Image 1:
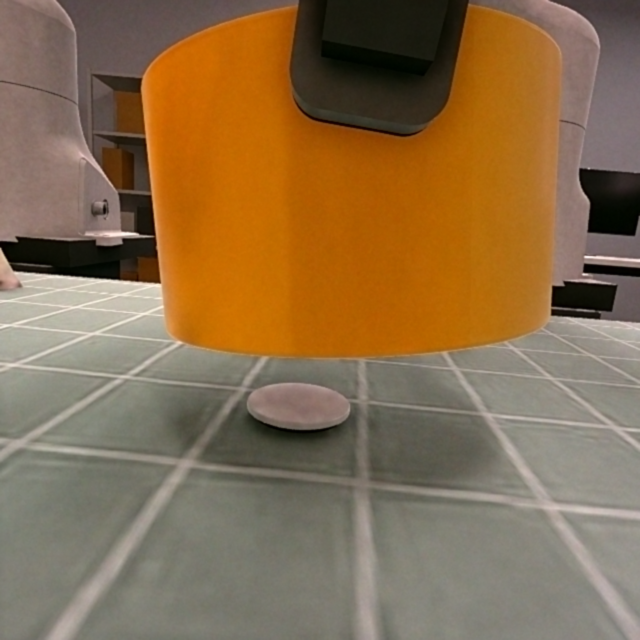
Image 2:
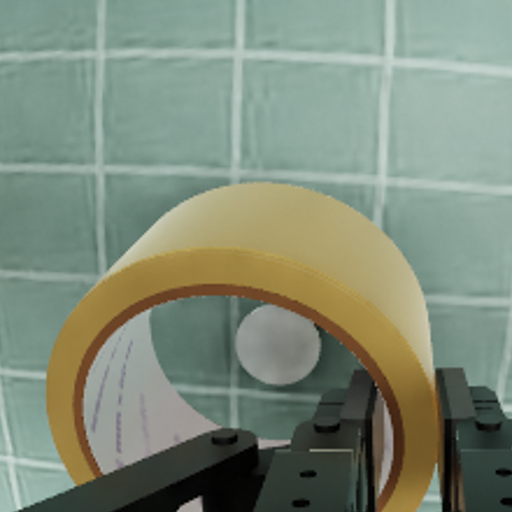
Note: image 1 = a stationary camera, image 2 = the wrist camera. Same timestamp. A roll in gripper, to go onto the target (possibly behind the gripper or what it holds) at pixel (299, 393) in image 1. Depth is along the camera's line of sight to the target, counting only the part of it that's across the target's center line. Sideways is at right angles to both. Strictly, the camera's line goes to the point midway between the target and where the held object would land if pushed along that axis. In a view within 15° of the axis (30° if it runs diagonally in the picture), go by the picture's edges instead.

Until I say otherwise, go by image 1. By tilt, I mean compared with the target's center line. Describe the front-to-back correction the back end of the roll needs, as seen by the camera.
Leaning toward the camera

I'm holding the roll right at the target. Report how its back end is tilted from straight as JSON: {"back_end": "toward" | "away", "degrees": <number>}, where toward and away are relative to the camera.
{"back_end": "away", "degrees": 2}

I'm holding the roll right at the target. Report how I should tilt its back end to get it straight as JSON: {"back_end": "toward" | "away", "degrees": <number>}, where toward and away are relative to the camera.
{"back_end": "toward", "degrees": 2}

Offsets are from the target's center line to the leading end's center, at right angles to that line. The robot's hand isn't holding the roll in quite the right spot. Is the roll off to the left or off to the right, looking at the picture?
It's off to the right.

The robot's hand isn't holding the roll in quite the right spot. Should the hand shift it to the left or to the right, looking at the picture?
It should shift it to the left.

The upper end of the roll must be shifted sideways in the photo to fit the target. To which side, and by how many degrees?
Right, 7°

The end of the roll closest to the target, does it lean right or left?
It leans right.
